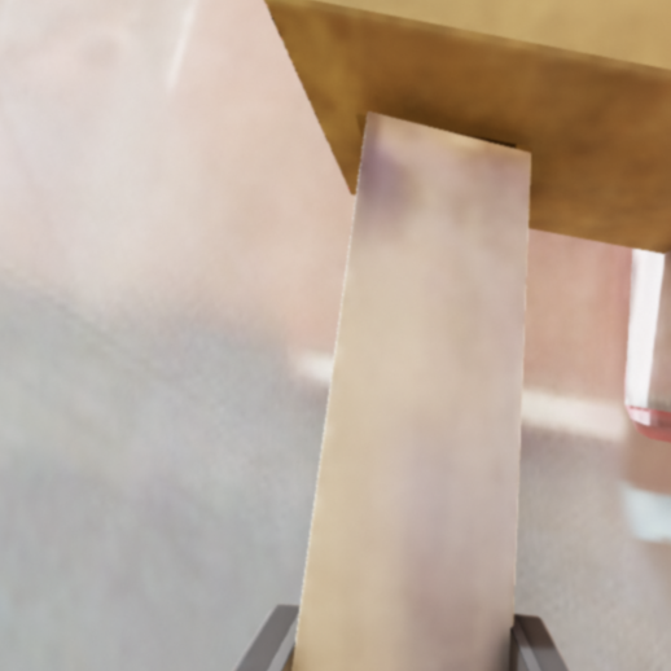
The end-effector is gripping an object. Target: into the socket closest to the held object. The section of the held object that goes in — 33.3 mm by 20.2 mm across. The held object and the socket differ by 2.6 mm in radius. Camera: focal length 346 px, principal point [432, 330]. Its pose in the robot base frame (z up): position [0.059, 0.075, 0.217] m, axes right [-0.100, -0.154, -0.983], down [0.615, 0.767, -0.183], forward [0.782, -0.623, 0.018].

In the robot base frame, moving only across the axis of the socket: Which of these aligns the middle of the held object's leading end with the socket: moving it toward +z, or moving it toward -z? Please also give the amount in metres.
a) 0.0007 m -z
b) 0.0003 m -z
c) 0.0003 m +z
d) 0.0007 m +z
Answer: d

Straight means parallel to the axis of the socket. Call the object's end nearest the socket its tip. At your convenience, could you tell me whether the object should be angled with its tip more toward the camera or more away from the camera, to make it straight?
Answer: Toward

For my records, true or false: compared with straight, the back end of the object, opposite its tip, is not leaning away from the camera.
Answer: True

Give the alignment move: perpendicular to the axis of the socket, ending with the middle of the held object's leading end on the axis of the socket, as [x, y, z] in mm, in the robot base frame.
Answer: [7.2, -4.9, 0.7]

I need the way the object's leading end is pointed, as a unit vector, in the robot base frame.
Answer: [-0.47, -0.88, 0.09]

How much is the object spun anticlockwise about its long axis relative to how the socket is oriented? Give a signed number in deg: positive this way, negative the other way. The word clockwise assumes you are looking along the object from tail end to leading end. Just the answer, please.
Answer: -10

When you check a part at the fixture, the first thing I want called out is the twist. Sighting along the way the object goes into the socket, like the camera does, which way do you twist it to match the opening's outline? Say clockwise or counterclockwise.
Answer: counterclockwise

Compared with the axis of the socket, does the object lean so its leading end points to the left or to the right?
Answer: left

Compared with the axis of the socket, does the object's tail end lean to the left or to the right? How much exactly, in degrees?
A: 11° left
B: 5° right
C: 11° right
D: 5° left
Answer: B

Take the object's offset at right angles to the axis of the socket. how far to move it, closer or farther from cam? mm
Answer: farther, 8.8 mm
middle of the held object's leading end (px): [441, 164]
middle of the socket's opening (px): [441, 164]
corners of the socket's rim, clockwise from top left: [354, 113], [534, 147], [506, 201], [372, 176]
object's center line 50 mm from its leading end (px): [419, 393]
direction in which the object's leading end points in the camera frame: [0.09, -0.98, 0.18]
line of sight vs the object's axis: 54°
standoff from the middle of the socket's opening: 0.0052 m
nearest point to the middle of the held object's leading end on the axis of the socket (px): [437, 183]
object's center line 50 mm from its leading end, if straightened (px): [398, 389]
